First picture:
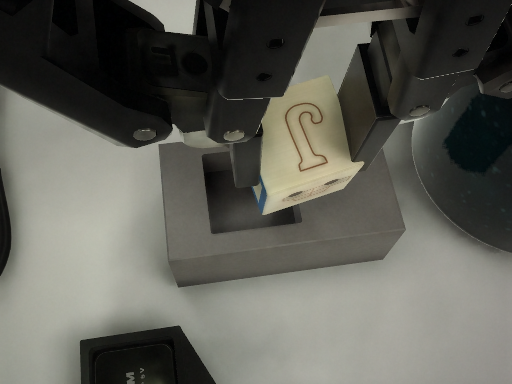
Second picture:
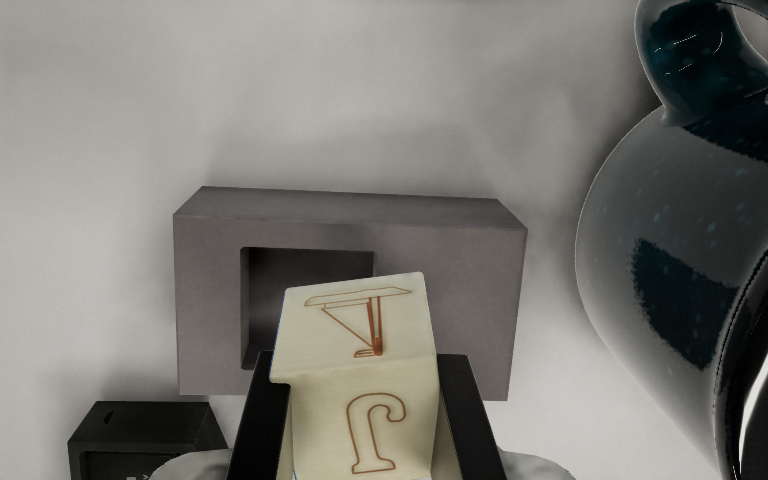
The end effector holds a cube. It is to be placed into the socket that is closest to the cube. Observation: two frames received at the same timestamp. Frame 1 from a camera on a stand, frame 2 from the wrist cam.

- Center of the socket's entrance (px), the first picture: (250, 187)
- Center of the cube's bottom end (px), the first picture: (288, 162)
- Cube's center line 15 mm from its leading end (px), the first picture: (293, 148)
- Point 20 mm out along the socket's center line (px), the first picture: (251, 160)
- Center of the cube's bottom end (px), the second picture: (362, 333)
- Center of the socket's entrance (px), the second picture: (307, 312)
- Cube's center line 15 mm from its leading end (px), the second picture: (363, 377)
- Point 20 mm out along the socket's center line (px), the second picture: (303, 347)
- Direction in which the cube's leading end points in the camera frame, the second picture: [-0.03, -0.47, 0.88]
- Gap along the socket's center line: 14.1 mm
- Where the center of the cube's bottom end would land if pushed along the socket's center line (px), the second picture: (361, 310)
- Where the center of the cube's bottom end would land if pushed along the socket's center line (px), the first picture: (285, 181)

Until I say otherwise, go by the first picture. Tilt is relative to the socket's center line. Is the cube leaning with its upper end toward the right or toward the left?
Its upper end is leaning toward the right.

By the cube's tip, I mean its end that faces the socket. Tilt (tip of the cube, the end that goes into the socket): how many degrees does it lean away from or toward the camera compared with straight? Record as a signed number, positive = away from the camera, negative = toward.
12°

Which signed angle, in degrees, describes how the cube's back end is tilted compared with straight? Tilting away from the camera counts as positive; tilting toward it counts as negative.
-12°

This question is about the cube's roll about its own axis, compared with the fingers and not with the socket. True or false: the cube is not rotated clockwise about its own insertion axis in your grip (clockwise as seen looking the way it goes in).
True

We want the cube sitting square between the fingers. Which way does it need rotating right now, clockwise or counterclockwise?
It needs rotating clockwise, by 10°.

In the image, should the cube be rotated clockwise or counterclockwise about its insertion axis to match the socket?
clockwise

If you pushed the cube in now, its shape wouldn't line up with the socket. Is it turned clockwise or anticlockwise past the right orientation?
It's turned anticlockwise past it.

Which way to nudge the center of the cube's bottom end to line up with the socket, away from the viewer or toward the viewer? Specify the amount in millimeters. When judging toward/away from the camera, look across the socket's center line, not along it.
4.1 mm toward

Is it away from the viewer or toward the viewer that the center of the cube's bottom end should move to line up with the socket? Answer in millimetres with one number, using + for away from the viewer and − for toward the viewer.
-4.1
